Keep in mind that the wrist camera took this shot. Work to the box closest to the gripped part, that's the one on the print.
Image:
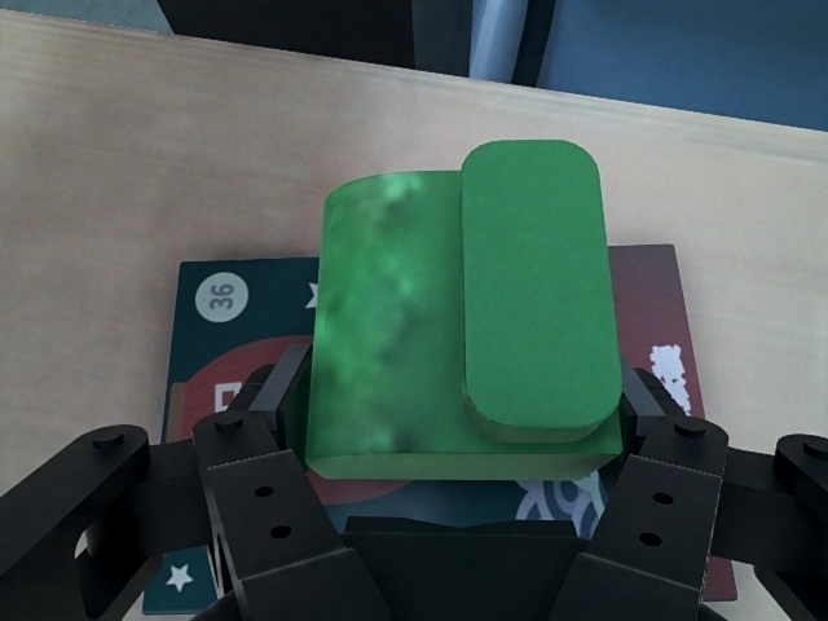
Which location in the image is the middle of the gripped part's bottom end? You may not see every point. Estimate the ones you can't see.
(450, 356)
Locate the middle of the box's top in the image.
(429, 413)
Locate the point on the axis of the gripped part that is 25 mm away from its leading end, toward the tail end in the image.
(451, 322)
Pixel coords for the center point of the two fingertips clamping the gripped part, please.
(451, 385)
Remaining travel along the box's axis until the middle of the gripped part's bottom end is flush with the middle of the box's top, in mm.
Unclear from nearly end-on: probably 4 to 22 mm. A look from the side would settle it.
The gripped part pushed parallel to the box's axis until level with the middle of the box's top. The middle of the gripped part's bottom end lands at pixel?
(449, 367)
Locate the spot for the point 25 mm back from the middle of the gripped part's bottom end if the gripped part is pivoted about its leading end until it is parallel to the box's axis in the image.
(451, 326)
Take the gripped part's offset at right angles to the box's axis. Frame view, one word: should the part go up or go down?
down
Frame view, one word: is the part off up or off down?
up
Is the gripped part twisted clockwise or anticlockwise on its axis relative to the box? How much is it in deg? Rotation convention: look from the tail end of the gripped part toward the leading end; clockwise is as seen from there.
2.1° clockwise
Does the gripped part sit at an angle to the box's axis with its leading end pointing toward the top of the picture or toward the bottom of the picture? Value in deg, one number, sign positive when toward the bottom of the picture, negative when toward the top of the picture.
2.3
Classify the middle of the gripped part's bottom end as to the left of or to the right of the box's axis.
right
